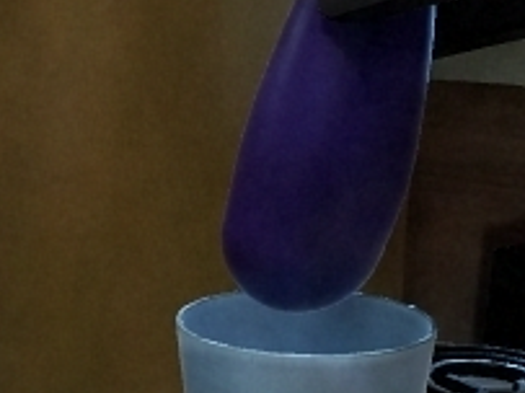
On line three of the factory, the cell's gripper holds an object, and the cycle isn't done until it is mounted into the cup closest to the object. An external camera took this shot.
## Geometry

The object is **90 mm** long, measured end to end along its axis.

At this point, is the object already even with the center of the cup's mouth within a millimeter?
Yes
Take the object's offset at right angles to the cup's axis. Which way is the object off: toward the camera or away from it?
Away from the camera, 3 mm.
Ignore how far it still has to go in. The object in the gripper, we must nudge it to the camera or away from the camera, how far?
To the camera, 3 mm.
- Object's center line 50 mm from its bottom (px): [351, 45]
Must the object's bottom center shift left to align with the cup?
No
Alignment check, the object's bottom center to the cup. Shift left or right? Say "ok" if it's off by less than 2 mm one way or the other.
Right
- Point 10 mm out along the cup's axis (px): [309, 263]
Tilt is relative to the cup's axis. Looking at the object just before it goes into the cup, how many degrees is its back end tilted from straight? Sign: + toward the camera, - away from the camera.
+4°
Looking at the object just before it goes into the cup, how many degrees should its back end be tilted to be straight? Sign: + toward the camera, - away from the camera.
-4°
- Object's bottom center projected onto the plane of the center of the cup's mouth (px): [282, 311]
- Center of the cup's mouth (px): [307, 316]
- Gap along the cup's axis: 1 mm
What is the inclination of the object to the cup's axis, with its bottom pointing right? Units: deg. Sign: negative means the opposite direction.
-11
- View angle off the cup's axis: 75°
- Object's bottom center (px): [282, 308]
